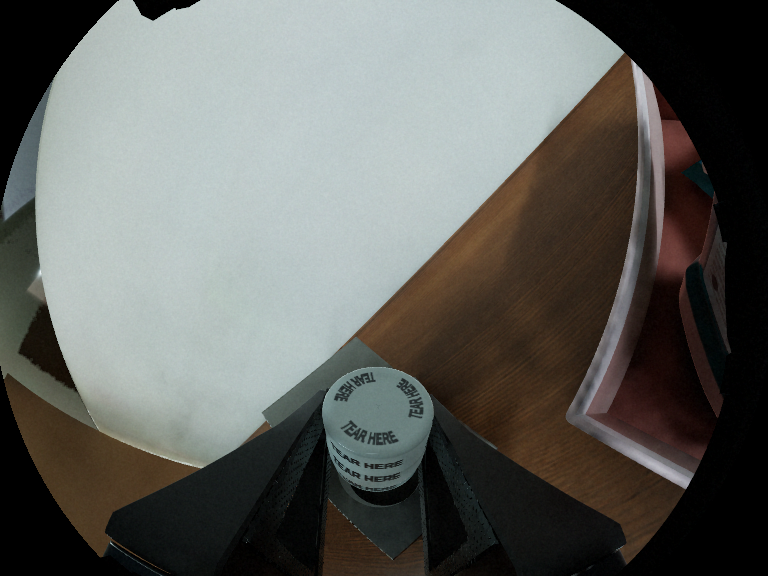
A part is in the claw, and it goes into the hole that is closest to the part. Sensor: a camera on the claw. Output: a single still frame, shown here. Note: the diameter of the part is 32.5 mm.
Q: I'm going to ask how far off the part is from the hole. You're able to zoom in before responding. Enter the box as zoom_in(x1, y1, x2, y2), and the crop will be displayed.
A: zoom_in(310, 360, 490, 540)
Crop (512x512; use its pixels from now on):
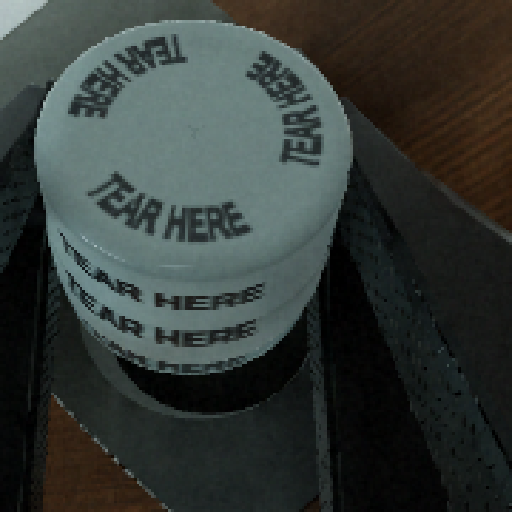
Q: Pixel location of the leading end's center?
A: (188, 264)
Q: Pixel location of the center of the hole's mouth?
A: (198, 304)
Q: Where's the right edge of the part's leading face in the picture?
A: (311, 265)
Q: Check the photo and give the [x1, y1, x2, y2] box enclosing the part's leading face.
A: [64, 164, 311, 375]
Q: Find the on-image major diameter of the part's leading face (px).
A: 247 px
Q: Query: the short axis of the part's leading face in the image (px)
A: 211 px
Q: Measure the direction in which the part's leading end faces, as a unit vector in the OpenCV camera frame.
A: [-0.04, 0.86, 0.51]
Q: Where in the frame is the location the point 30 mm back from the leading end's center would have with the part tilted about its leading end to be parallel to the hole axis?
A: (153, 214)
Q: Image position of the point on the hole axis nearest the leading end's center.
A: (190, 296)
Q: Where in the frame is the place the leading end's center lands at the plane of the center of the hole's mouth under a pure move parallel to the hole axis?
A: (196, 275)
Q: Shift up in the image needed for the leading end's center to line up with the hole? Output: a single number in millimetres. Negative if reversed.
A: -4
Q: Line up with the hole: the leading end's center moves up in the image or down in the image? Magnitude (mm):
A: Down, 4 mm
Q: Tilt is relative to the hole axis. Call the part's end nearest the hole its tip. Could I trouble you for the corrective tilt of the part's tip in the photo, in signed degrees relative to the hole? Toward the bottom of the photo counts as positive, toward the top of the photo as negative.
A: -14.9°
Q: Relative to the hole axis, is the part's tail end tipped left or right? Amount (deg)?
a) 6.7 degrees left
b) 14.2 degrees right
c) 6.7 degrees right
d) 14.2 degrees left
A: c
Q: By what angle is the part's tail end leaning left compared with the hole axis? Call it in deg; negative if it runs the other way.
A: -6.7
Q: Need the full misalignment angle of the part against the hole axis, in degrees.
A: 16.4 degrees
